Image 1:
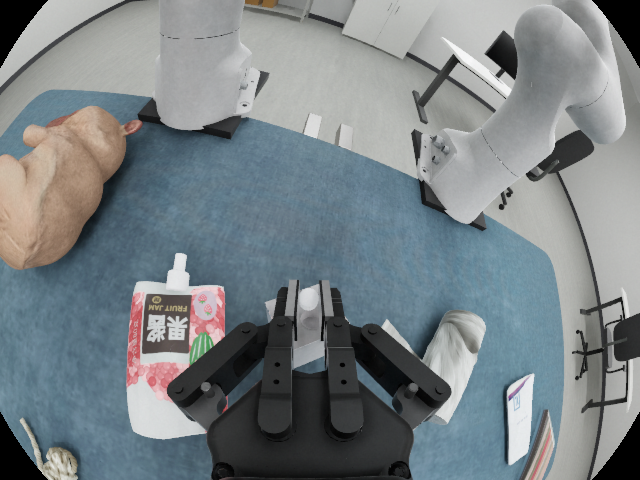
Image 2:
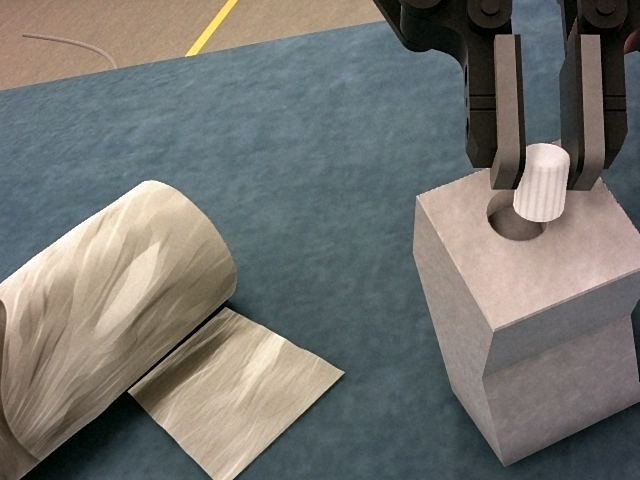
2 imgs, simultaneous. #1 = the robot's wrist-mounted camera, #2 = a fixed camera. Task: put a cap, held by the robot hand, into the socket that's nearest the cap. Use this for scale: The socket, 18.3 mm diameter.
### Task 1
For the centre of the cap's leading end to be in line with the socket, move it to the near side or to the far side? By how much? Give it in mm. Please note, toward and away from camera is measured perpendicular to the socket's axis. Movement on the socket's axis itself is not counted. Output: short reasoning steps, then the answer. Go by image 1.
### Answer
Image 1: leading end at (308, 301), socket at (312, 318)
Image 2: leading end at (537, 211), socket at (518, 214)
Let g be the gap along the axis, d the offset away from image 1's camera, and s the offset to the right in image 1
s ≈ -3.6 mm
In image 1 it looks 12.6 mm out along the axis: 0.54 g + 0.84 d + 0.01 s = 12.6
In image 2 it looks 2.1 mm out along the axis: 0.53 g - 0.82 d - 0.19 s = 2.1
Solving: g = 13.0 mm, d = 6.7 mm
Answer: near side, 6.7 mm
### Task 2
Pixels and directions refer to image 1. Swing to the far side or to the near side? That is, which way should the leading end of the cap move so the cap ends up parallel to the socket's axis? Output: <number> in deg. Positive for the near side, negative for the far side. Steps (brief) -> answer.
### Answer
If it were straight, the cap would be seen about 36° from end-on
It's seen about 10° from end-on
Its rear end leans 36 - 10 = 26° to the near side, so its leading end points to the far side
Answer: 26
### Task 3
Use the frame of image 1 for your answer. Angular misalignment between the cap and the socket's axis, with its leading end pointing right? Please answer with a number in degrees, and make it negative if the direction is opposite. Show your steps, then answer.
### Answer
Leading end at (308, 301)
10 mm back along its center line: (308, 299)
If it were straight, that would be at (308, 293)
The difference has a component of 0.3 px right
At about 1.41 px/mm, that's 0.3 / 1.41 = 0.2 mm
Its rear end leans asin(0.2 / 10) = 1° that way, so its leading end points left
Answer: -1
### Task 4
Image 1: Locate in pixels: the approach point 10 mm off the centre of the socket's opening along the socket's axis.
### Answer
(312, 311)
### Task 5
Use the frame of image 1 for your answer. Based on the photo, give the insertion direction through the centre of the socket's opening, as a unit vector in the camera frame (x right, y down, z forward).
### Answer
[-0.05, 0.77, 0.64]
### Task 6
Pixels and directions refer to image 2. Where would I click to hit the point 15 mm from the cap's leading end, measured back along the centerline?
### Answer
(543, 163)
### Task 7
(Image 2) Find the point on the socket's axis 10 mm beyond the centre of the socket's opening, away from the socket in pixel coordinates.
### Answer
(522, 196)
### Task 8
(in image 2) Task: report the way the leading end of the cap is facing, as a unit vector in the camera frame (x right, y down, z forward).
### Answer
[0.03, 0.83, 0.55]
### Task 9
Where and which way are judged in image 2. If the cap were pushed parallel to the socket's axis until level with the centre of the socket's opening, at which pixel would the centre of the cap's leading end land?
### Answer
(531, 234)
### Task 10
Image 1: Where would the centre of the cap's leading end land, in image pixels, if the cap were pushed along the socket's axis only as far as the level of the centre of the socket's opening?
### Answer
(308, 311)
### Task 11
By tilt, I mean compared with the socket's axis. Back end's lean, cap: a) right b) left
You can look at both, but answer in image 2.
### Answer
b
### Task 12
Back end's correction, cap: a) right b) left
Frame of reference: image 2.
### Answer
a
